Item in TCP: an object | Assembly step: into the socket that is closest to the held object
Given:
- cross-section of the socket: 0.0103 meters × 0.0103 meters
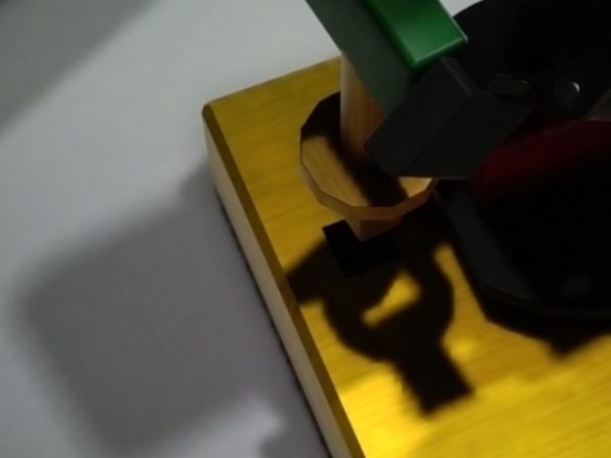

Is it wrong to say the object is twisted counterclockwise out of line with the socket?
No
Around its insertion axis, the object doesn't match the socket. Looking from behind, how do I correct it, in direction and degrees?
Clockwise by 8°
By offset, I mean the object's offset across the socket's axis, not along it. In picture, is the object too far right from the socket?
Yes
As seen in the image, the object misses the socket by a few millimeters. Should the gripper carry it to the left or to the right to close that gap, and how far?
To the left, 1.2 mm
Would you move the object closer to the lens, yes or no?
No
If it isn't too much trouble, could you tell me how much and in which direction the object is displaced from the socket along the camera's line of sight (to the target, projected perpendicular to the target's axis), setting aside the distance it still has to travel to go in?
3.0 mm toward the camera
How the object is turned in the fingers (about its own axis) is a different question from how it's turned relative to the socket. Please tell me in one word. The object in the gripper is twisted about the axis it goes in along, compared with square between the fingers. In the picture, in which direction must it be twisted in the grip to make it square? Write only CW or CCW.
CCW
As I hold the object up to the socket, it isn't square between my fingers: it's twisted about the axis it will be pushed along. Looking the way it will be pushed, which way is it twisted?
Clockwise
